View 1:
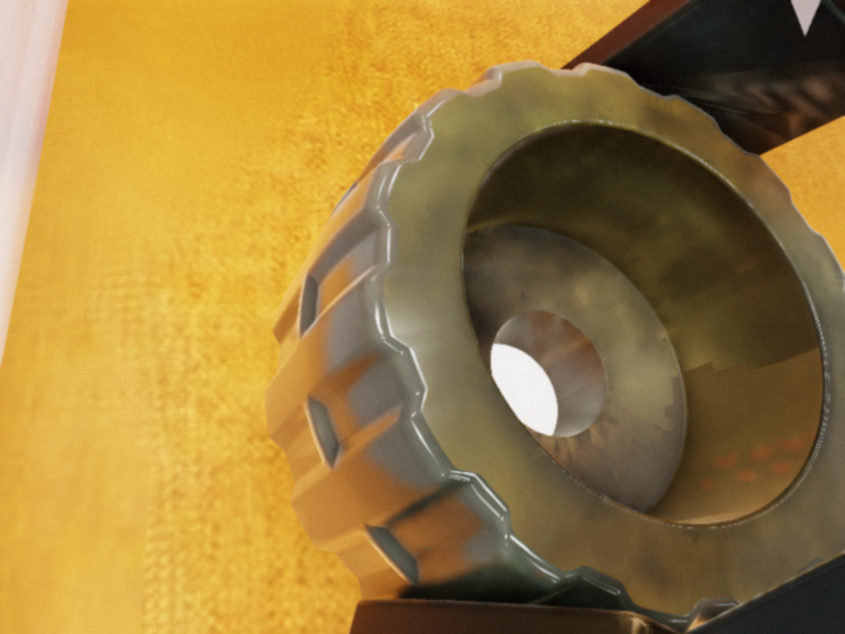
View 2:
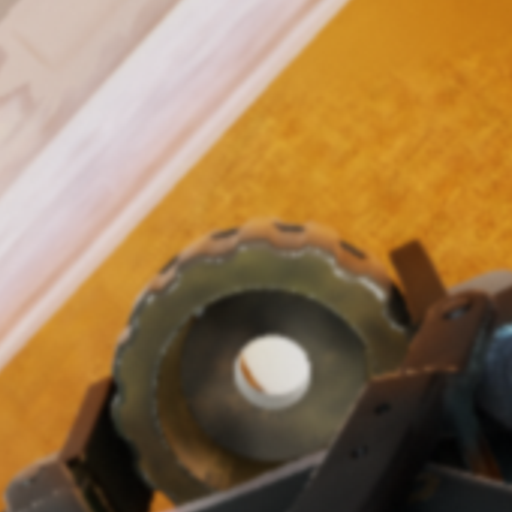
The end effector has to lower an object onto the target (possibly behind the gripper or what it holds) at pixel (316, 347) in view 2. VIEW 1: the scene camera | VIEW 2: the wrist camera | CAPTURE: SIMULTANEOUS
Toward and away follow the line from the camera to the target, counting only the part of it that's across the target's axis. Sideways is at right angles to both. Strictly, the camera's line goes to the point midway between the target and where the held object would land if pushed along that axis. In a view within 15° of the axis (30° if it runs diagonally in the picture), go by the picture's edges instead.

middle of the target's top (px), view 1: (517, 359)
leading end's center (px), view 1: (502, 402)
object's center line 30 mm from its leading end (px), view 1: (648, 310)
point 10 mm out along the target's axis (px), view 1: (553, 331)
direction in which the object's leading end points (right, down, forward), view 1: [-0.38, 0.38, 0.84]
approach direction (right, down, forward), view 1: [-0.35, 0.40, 0.85]
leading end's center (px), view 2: (275, 359)
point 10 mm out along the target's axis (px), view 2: (315, 356)
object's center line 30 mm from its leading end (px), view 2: (267, 397)
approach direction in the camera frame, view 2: [0.15, -0.09, 0.99]
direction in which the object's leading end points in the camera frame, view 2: [0.14, -0.12, 0.98]
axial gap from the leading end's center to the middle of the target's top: 3 mm
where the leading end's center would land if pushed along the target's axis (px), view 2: (276, 356)
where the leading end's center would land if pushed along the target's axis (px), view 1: (491, 409)
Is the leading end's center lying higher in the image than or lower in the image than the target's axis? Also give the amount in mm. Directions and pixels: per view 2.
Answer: lower, 2 mm
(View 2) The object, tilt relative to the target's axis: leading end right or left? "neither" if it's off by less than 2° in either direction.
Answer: neither
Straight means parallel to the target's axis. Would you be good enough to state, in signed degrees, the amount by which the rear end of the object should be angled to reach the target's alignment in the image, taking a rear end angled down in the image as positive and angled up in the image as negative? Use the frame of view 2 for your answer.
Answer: -2°
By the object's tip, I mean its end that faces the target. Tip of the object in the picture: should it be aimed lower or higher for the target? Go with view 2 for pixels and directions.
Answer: lower
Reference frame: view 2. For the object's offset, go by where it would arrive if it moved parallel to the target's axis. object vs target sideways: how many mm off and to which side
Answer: 9 mm, left
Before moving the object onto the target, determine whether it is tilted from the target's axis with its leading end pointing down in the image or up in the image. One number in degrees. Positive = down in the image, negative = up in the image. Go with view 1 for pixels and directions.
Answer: -2
